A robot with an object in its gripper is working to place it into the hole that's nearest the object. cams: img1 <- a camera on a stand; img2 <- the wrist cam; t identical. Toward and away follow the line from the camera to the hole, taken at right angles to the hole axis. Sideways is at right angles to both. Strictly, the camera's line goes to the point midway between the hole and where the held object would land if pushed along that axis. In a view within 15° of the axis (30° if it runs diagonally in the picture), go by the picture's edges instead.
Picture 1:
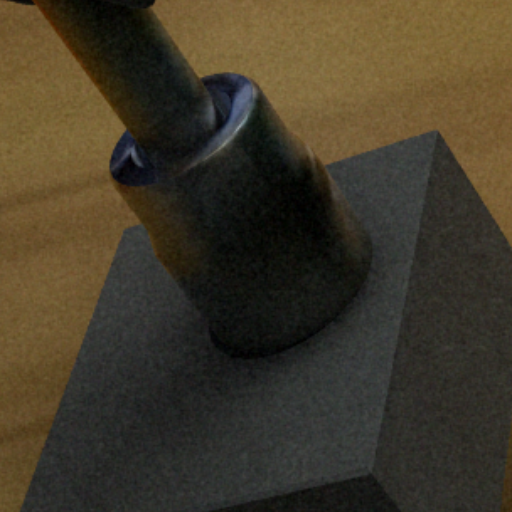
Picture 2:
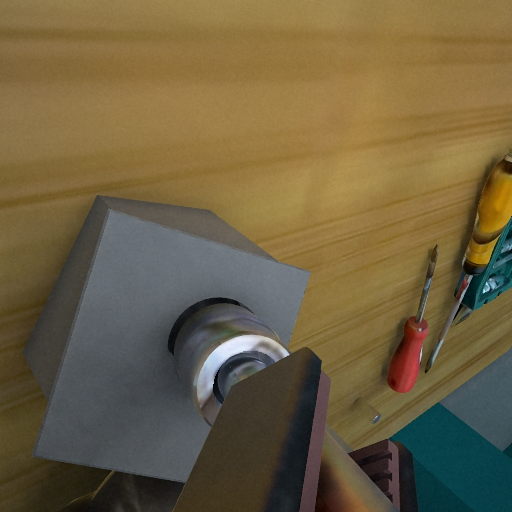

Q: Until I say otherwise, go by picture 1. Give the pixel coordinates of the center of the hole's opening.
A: [288, 287]
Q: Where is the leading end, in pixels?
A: [294, 285]
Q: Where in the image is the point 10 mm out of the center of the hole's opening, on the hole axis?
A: [258, 246]
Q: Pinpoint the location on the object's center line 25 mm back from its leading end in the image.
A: [217, 178]
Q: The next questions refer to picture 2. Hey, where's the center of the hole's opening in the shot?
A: [217, 345]
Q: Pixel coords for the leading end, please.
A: [221, 349]
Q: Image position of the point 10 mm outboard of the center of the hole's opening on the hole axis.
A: [222, 354]
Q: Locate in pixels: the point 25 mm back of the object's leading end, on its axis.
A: [238, 372]
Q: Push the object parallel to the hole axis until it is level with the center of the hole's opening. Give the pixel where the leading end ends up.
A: [221, 349]
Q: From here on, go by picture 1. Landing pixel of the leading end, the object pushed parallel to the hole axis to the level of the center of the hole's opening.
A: [296, 288]
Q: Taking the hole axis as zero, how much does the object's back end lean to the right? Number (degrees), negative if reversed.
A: 0.9
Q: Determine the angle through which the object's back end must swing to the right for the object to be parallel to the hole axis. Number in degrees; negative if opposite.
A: -0.9
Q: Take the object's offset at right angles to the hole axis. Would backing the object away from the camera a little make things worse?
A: No
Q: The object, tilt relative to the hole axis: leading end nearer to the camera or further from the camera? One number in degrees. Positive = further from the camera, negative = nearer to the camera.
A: -0.6
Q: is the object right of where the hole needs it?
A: yes
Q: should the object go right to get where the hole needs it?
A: no
